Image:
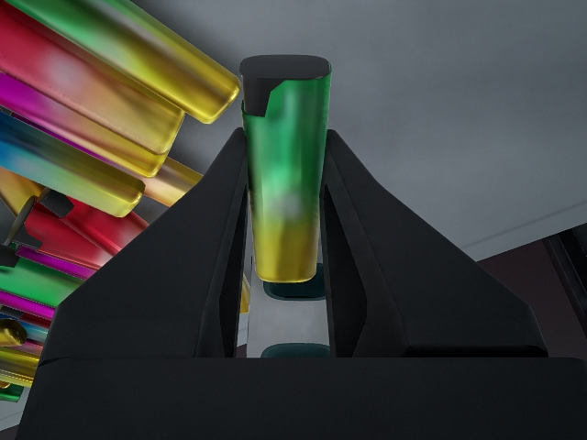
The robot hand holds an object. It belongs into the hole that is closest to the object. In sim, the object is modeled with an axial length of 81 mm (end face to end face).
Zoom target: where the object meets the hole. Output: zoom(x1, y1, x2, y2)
zoom(180, 50, 470, 340)
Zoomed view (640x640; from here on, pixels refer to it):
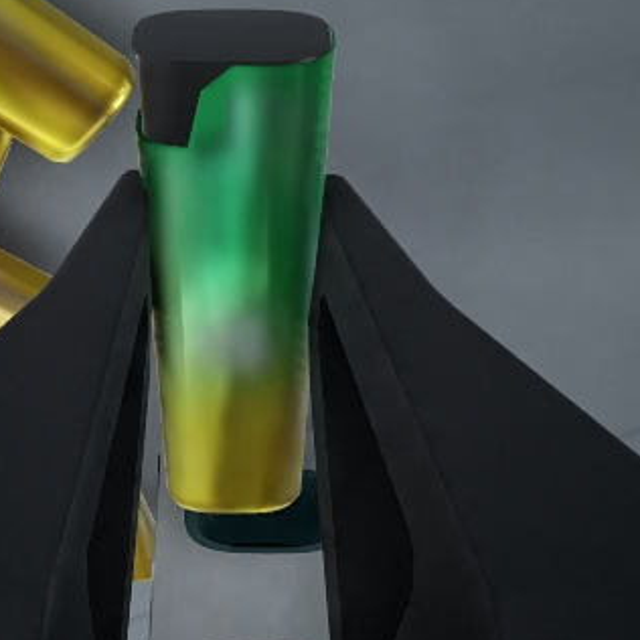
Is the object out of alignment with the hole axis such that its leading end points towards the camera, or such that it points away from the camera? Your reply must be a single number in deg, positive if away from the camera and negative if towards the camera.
-12
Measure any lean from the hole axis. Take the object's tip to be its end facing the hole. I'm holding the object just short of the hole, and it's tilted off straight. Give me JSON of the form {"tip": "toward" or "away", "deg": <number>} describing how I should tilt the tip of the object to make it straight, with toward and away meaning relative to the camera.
{"tip": "away", "deg": 12}
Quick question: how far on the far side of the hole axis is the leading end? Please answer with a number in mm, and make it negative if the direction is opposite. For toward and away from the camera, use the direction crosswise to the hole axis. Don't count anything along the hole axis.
-2.9
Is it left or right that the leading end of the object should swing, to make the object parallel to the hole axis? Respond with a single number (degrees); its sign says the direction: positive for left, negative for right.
+2
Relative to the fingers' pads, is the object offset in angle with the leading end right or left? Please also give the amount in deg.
Right, 3°
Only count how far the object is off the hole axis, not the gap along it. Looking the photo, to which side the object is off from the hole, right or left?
Left
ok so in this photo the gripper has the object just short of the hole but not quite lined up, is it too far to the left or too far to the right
too far to the left
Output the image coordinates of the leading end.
(234, 490)
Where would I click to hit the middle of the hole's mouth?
(266, 509)
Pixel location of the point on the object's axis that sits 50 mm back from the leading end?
(233, 256)
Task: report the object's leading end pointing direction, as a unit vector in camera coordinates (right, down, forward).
[-0.01, 0.66, 0.75]
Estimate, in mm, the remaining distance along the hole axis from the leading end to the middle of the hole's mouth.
14.7 mm
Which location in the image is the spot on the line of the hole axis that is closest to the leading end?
(269, 476)
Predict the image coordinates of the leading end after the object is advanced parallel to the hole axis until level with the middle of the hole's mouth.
(233, 523)
